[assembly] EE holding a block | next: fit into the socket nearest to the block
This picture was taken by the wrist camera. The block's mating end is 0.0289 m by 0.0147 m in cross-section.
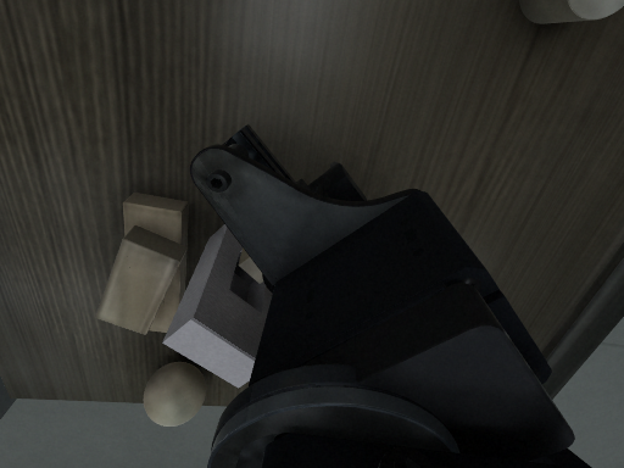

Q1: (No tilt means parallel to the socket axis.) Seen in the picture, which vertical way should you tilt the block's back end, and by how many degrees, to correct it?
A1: Up, 4°
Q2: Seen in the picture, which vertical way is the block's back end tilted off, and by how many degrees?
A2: Down, 4°
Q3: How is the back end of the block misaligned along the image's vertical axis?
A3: Tilted down
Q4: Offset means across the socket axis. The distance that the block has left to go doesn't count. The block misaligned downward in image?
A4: No
